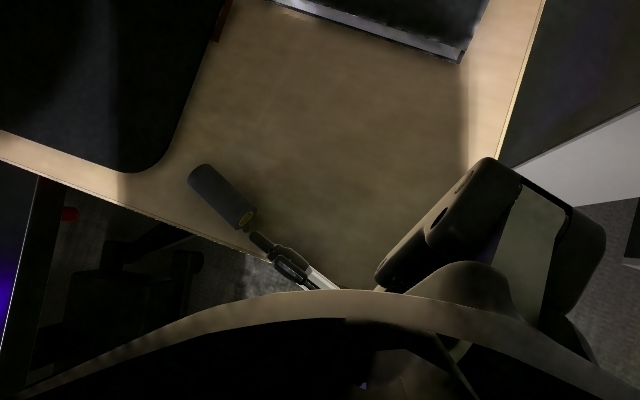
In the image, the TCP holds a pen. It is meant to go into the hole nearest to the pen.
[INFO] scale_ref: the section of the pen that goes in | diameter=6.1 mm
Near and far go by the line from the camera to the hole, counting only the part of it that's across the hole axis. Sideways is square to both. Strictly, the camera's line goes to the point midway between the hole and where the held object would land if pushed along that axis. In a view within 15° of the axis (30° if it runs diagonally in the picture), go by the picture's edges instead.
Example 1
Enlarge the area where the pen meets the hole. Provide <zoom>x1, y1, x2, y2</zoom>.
<zoom>220, 210, 320, 310</zoom>
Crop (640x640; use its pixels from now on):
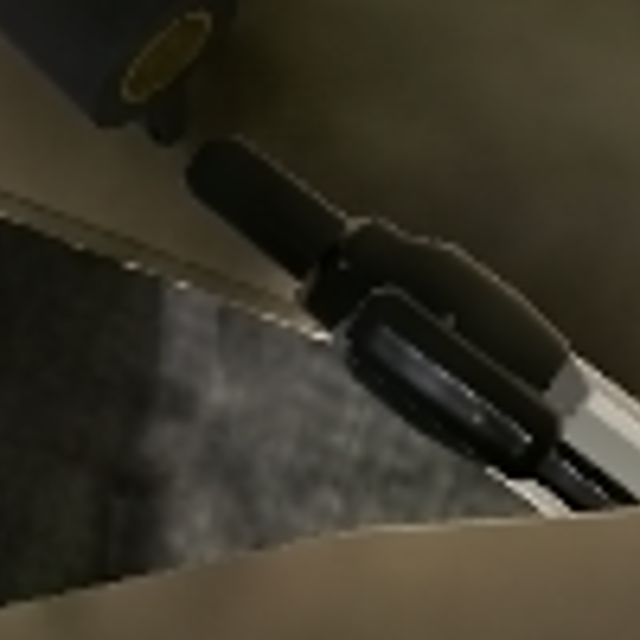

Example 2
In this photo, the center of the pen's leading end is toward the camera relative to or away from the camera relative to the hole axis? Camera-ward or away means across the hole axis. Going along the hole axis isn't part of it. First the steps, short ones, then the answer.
Leading end at [199, 154], hole at [167, 56]
Gap along the axis ≈ 6.8 mm
Pushed straight in, it lands at [139, 97]
Its miss has a component of 10.0 px away from the camera
Scale that way ≈ 4.28 px/mm
Offset = 10.0 / 4.28 = 2.3 mm
Final answer: Away

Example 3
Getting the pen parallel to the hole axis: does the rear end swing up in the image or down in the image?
Down
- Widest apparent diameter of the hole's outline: 106 px
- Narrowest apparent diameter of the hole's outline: 35 px
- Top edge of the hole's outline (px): [204, 19]
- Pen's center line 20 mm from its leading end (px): [399, 308]
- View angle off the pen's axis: 79 degrees
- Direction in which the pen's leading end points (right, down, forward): [-0.80, -0.59, 0.08]
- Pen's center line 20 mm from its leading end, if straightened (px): [379, 326]
